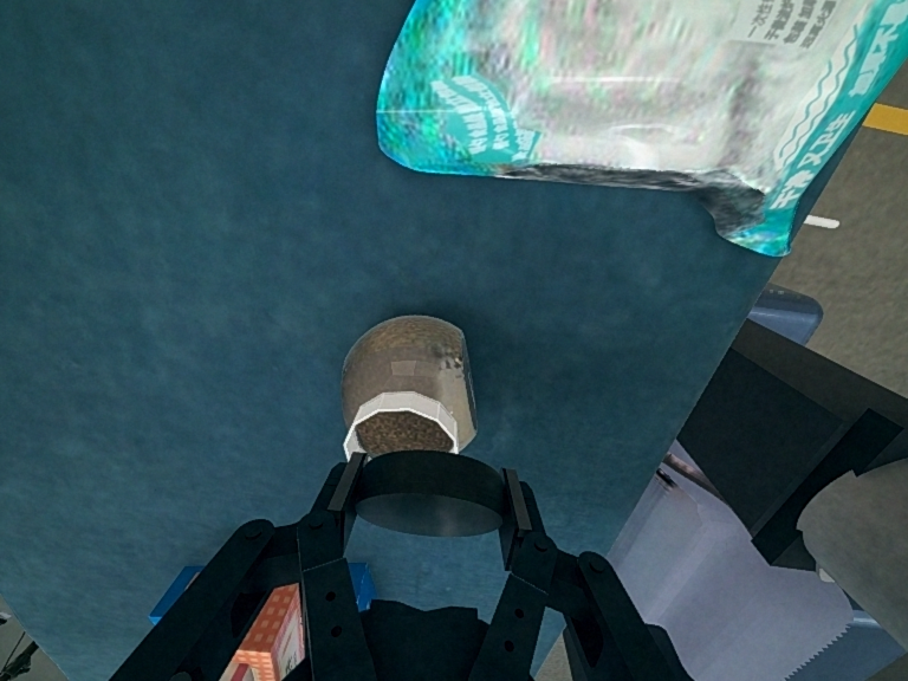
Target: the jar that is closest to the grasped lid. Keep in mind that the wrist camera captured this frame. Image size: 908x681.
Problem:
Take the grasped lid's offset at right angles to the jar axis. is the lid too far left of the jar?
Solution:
no
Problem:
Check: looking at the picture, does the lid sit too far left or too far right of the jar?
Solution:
Too far right
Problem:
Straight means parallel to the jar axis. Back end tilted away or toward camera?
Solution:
away
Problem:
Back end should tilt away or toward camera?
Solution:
toward
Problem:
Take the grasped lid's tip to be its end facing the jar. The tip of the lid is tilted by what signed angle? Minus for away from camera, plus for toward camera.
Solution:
+21°
